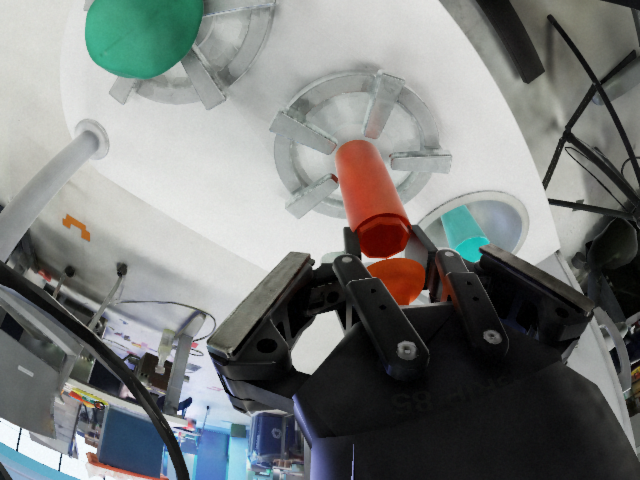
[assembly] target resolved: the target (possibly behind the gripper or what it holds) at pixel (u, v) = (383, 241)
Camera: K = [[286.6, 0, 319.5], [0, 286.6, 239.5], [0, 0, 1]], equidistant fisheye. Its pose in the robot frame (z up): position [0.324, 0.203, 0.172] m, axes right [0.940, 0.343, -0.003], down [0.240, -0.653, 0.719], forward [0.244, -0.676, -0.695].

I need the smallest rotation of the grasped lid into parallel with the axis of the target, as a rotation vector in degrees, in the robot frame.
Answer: [-1, 0, 0]

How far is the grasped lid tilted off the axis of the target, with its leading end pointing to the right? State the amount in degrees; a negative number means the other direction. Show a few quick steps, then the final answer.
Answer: Leading end at (390, 279)
10 mm back along its center line: (393, 296)
If it were straight, that would be at (393, 296)
The difference has a component of 0.4 px to the left
At about 2.08 px/mm, that's 0.4 / 2.08 = 0.2 mm
Its rear end leans asin(0.2 / 10) = 1° that way, so its leading end points to the right
Answer: 1

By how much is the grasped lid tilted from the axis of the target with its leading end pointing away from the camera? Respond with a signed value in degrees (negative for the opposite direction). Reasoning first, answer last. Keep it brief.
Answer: If it were straight, the grasped lid would be seen about 55° from end-on
It's seen about 56° from end-on
Its rear end leans 56 - 55 = 1° further from the camera, so its leading end points nearer to the camera
Answer: -1

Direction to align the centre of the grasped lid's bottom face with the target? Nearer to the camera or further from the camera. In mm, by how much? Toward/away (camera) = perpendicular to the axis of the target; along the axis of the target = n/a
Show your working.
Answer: Leading end at (390, 279), target at (383, 241)
Gap along the axis ≈ 22.3 mm
Pushed straight on, it lands at (384, 246)
Its miss has a component of 4.8 px further from the camera
Scale that way ≈ 1.23 px/mm
Offset = 4.8 / 1.23 = 3.9 mm
Answer: Nearer, 3.9 mm

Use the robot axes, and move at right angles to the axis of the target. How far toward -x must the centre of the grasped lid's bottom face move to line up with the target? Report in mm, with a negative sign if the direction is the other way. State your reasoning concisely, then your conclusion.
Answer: Move to the right ≈ 0.1 mm, along [0.80, 0.60, 0.00]
Move further from the camera ≈ -3.9 mm, along [0.60, -0.80, 0.00]
x: 0.1 × 0.8 + -3.9 × 0.6 = -2.3 mm
Answer: 2.3

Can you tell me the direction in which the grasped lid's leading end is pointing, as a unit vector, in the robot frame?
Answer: [0.01, 0.02, -1.00]

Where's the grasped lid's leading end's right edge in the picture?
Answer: (425, 272)

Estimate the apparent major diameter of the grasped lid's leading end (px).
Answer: 70 px

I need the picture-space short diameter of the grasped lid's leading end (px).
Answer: 39 px

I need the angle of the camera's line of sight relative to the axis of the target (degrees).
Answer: 48°

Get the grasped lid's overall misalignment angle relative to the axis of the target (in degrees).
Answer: 1°
